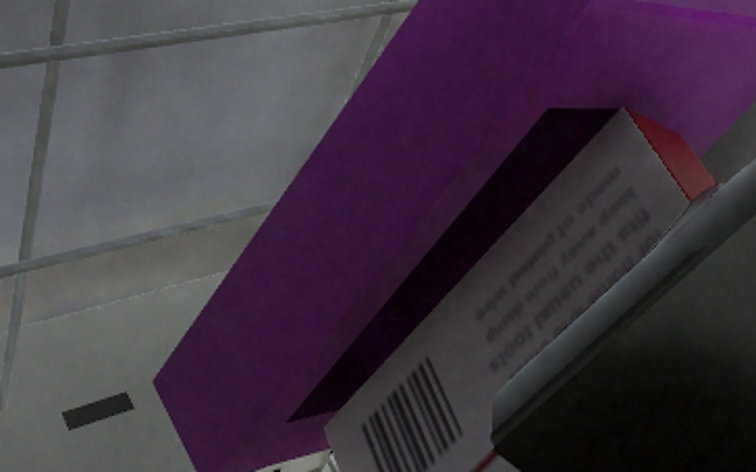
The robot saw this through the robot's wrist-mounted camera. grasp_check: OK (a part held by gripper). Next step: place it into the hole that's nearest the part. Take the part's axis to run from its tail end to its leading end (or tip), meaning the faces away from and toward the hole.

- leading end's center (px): [494, 286]
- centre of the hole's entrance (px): [444, 277]
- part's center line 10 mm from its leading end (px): [522, 341]
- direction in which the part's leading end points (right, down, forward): [-0.41, -0.70, 0.58]
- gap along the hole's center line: 5 mm
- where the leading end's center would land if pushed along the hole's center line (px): [476, 259]
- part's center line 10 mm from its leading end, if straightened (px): [531, 345]
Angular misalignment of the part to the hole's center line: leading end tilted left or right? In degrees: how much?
right, 4°
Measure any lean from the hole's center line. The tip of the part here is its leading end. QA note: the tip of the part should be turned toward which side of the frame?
Left
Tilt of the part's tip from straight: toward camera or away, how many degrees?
Away, 15°
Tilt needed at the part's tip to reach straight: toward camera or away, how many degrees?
Toward, 15°
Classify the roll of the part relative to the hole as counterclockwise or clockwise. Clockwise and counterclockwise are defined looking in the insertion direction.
clockwise
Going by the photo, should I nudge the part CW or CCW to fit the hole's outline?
Nudge it 10° CCW.
